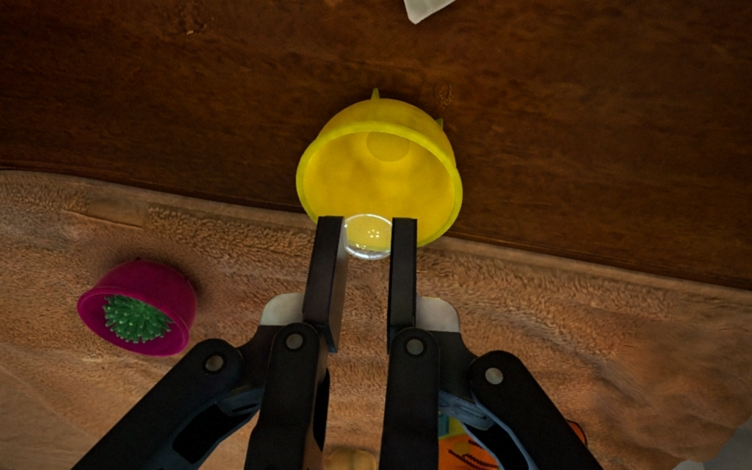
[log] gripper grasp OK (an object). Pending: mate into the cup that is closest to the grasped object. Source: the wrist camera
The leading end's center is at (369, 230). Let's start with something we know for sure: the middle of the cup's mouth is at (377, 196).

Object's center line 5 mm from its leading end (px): (368, 242)
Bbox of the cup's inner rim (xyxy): [302, 131, 454, 248]
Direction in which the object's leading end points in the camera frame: [0.06, -0.77, 0.64]
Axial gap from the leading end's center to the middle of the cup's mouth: 21.5 mm
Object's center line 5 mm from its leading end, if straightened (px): (367, 241)
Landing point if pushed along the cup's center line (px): (378, 186)

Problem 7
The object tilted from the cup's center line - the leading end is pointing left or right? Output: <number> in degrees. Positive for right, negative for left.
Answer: -4

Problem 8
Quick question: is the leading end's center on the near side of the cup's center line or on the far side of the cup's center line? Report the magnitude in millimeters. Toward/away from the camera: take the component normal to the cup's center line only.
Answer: 4.9 mm to the near side

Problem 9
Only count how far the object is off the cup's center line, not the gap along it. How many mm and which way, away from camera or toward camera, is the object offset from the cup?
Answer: 4.9 mm toward the camera.
